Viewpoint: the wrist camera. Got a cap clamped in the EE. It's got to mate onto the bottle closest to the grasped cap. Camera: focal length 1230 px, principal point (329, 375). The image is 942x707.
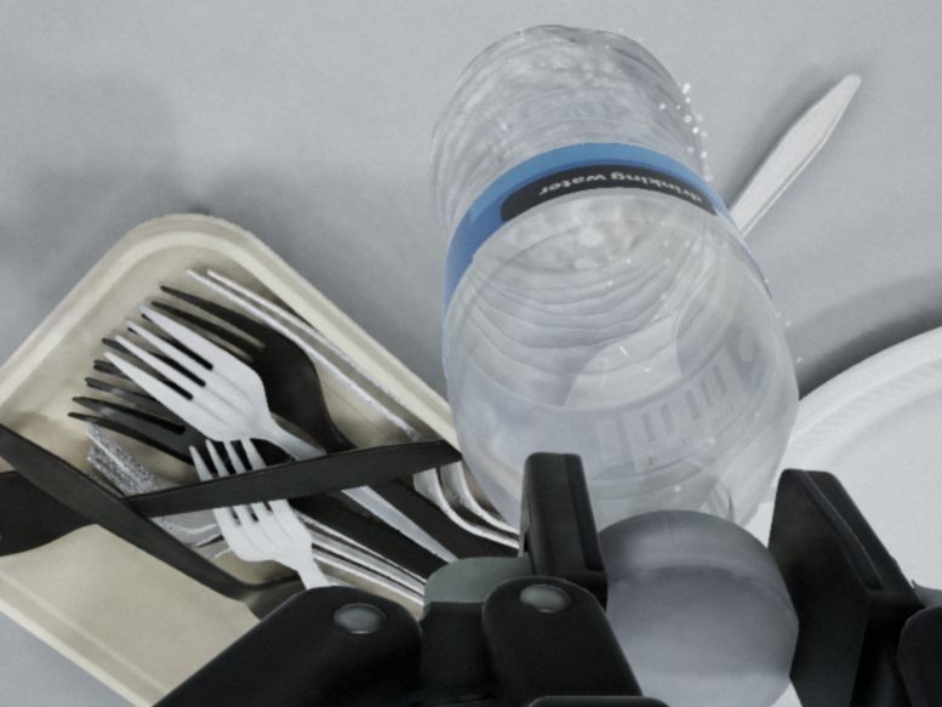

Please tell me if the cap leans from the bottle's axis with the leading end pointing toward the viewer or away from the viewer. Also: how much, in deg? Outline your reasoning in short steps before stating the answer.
Leading end at (666, 596)
10 mm back along its center line: (678, 647)
If it were straight, that would be at (679, 647)
The difference has a component of 0.4 px away from the viewer
At about 6.07 px/mm, that's 0.4 / 6.07 = 0.1 mm
Its tail end leans asin(0.1 / 10) = 1° that way, so its leading end points toward the viewer
=> Toward, 1°
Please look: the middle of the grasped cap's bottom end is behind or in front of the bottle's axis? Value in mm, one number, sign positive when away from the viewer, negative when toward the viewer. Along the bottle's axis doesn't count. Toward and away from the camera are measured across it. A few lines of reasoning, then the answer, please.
Leading end at (666, 596), bottle at (658, 561)
Gap along the axis ≈ 14.0 mm
Pushed straight on, it lands at (651, 533)
Its miss has a component of 28.9 px toward the viewer
Scale that way ≈ 5.57 px/mm
Offset = 28.9 / 5.57 = 5.2 mm
=> -5.2
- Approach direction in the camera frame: [0.08, -0.49, 0.87]
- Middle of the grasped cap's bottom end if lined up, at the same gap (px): (673, 625)
